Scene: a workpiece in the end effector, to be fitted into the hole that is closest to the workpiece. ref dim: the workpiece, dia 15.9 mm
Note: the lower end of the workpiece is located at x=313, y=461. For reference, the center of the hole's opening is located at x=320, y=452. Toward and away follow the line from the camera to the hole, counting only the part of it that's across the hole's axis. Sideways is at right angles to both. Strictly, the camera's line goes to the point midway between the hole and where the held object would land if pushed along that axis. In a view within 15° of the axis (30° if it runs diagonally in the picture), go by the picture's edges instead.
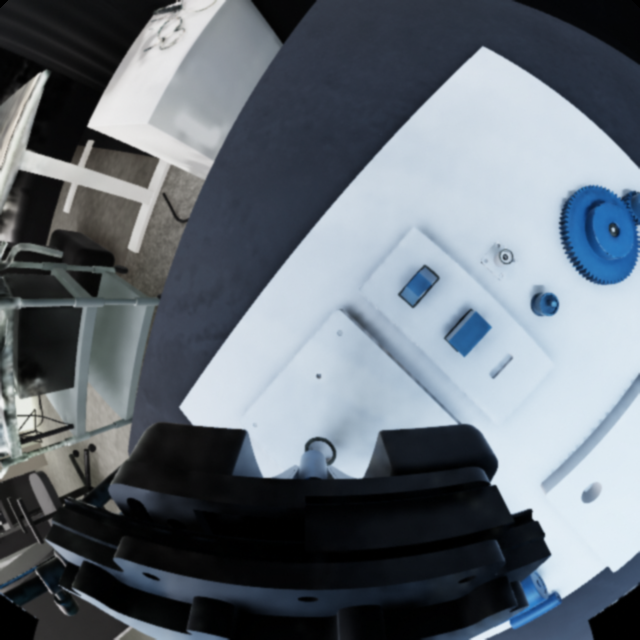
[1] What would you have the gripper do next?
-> Swing the workpiece's back end 10° left and 21° away from the camera, pivoting on its leading end. Then push it straight in.
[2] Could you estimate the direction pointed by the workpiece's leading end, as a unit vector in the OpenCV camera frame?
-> [-0.02, 0.15, 0.99]
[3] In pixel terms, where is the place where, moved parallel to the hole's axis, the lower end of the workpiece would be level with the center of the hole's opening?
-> x=320, y=451
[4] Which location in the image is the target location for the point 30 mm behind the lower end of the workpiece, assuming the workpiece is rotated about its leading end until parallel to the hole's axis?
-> x=293, y=486
